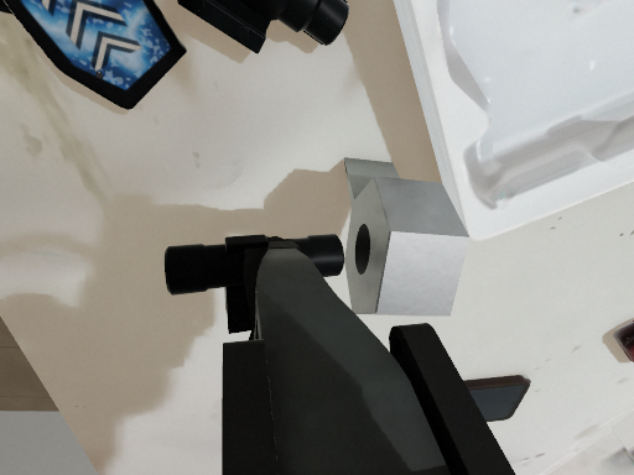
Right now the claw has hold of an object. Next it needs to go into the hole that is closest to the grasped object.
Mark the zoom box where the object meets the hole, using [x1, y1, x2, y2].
[160, 110, 420, 370]
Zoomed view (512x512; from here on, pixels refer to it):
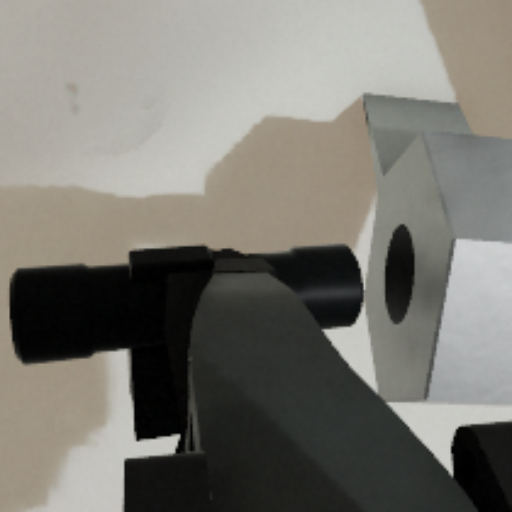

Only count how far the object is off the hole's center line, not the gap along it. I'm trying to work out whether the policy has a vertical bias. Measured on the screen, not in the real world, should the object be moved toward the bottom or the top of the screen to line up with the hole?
Top

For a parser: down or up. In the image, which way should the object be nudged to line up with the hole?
up

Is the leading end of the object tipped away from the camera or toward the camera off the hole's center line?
Away
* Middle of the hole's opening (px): (398, 274)
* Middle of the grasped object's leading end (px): (349, 284)
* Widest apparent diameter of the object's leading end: 84 px
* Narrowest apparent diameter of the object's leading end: 30 px
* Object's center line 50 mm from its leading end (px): (97, 309)
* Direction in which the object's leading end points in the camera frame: [0.95, -0.08, 0.30]
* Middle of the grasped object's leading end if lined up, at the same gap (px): (349, 270)
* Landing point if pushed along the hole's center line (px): (398, 287)
